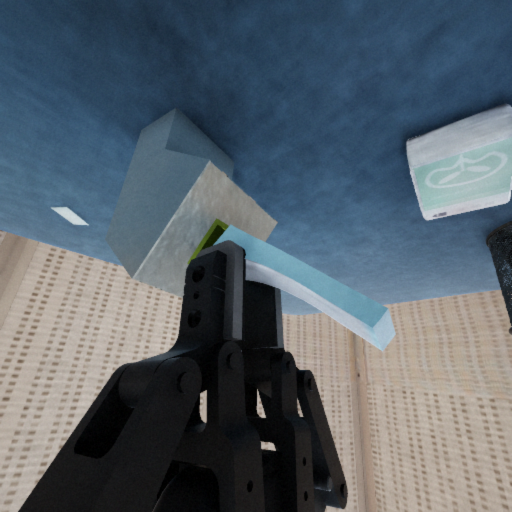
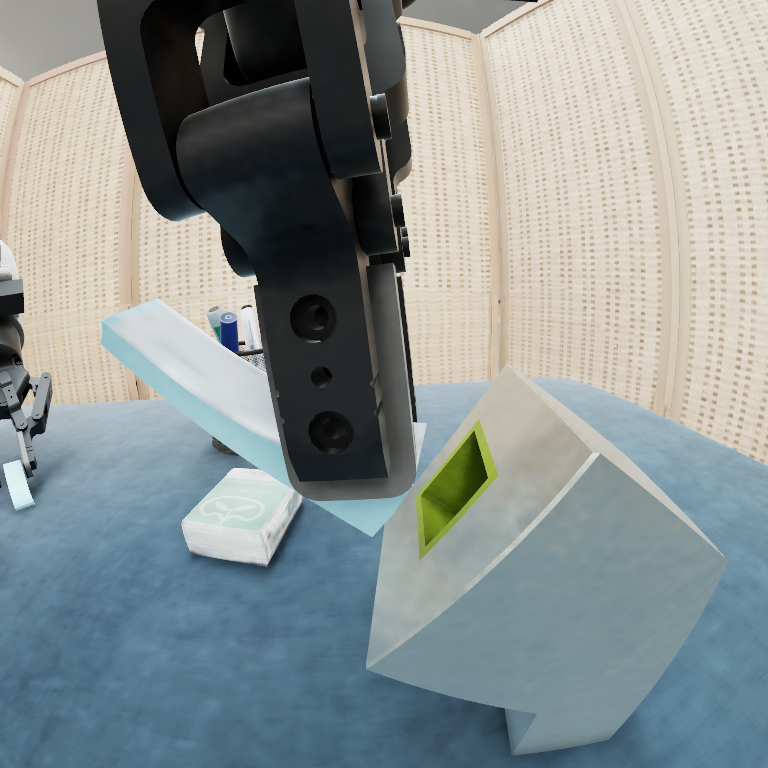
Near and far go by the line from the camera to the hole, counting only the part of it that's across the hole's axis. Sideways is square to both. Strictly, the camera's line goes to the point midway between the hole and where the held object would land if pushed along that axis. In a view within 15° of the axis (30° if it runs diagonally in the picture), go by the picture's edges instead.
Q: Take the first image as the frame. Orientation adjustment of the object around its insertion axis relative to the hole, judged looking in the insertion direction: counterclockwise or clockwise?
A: counterclockwise
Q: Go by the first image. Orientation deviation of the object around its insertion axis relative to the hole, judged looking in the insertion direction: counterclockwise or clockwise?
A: clockwise
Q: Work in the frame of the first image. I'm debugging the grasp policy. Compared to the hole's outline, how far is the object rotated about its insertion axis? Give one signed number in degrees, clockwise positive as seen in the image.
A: 14°
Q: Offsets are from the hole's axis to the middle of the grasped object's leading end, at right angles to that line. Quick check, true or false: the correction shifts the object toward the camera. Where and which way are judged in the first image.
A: False
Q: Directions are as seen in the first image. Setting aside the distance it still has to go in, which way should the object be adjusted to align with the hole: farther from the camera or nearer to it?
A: Farther
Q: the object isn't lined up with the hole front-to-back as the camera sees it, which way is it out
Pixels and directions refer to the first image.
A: forward, toward the camera
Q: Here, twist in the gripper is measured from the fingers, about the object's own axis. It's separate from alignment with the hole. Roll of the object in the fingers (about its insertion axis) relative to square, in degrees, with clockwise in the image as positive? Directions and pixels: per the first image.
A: 16°
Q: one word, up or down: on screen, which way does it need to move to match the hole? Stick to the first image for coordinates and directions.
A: down
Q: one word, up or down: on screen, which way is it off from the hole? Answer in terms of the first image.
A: up
